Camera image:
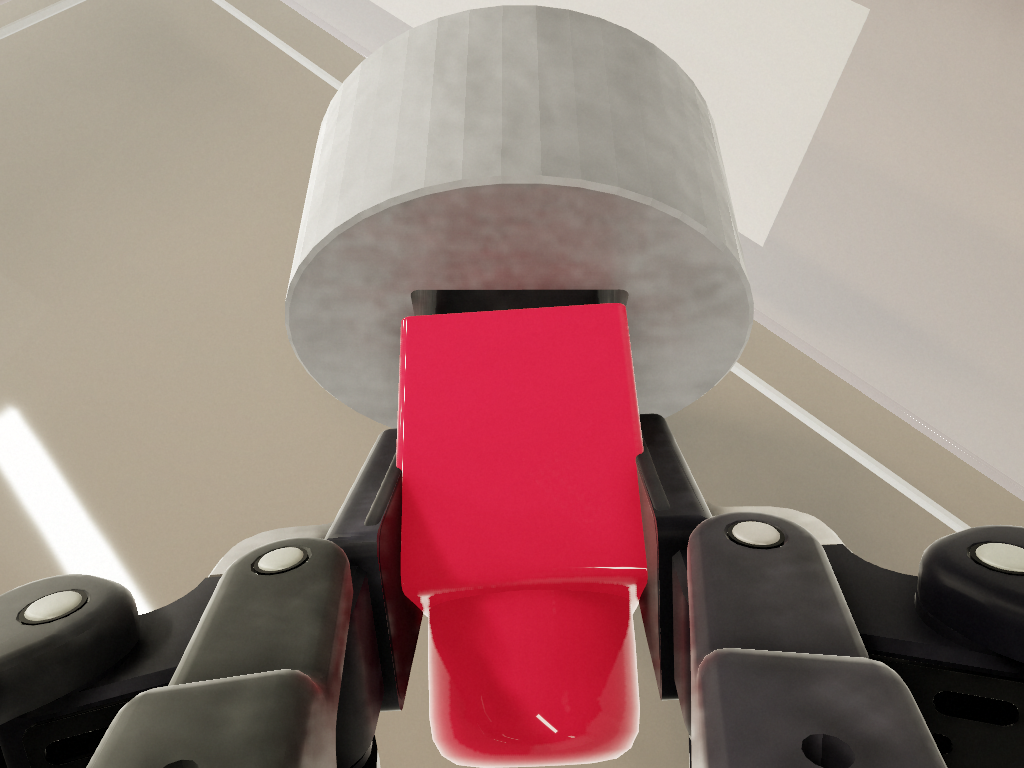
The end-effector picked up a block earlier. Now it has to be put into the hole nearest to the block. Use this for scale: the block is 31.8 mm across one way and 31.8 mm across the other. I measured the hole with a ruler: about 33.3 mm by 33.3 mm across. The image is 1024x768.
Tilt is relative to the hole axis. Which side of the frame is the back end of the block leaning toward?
Right
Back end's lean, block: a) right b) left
a
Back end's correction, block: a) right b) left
b
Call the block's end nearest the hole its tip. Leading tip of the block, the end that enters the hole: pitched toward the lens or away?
Toward the lens
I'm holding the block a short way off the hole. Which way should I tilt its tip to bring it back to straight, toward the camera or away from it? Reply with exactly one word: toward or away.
away
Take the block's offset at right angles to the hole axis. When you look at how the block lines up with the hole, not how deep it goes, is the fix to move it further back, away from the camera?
Yes
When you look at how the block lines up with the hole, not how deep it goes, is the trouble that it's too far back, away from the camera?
No
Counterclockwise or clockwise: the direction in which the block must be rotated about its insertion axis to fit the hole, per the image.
clockwise
